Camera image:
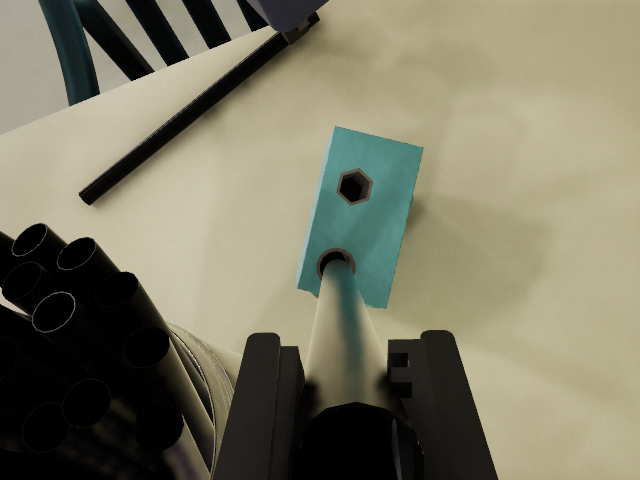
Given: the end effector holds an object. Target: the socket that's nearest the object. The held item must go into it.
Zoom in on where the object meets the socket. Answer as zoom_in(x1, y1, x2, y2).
zoom_in(290, 210, 390, 310)
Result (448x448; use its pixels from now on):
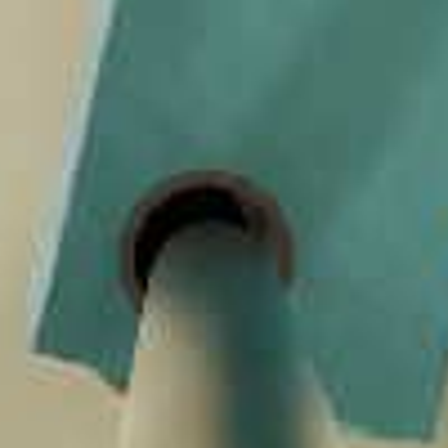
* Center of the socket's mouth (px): [206, 258]
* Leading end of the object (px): [213, 283]
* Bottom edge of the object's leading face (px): [213, 346]
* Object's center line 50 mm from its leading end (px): [218, 340]
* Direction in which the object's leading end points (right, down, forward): [0.02, -0.03, 1.00]
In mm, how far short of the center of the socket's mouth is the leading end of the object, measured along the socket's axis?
Hard to tell when looking along the axis: about 0 to 25 mm. A look from the side would help.
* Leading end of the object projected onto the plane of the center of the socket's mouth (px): [210, 281]
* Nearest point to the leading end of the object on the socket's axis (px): [209, 260]
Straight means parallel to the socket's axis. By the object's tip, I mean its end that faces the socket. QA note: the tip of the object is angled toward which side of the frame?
Right
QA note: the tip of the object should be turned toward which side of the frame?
Left
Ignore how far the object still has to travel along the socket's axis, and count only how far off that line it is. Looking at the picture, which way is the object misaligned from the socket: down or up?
Down
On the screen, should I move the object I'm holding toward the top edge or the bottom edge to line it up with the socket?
top
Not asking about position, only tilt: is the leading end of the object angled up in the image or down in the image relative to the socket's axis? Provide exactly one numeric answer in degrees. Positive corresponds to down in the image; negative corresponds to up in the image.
-1
